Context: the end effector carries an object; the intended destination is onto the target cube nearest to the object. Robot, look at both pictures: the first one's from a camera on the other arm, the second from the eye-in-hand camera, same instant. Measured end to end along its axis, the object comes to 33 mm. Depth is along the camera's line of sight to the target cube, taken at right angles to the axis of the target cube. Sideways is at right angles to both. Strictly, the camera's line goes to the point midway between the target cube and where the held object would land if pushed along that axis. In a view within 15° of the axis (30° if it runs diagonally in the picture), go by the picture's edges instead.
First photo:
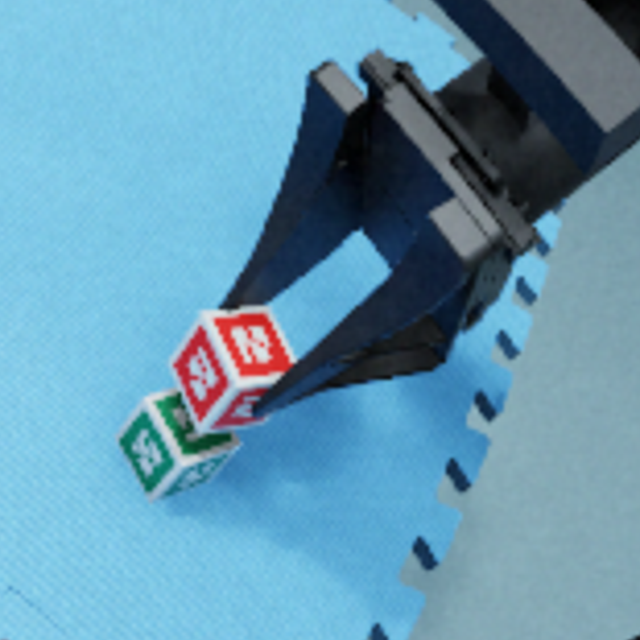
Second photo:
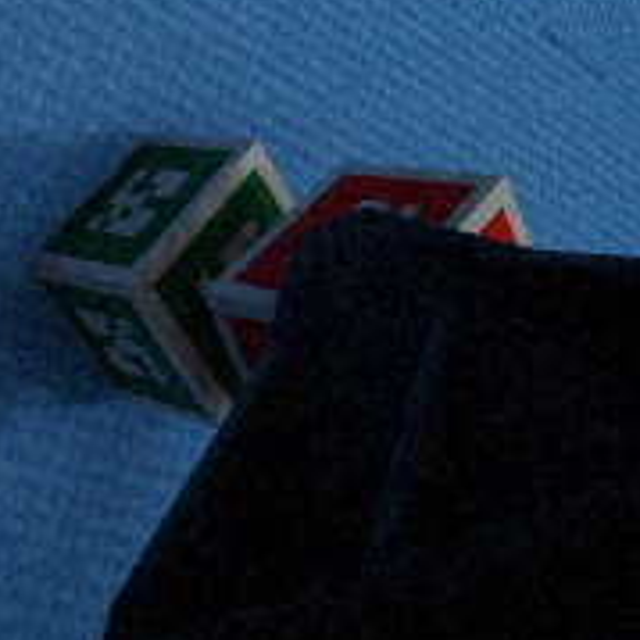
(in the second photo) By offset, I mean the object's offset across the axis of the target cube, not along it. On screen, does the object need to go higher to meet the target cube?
Yes
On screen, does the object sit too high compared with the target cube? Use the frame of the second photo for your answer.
No
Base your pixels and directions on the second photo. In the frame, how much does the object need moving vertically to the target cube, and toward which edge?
2 mm, toward the top edge
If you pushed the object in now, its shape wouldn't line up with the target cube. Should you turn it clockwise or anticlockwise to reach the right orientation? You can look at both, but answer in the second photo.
Turn it anticlockwise.
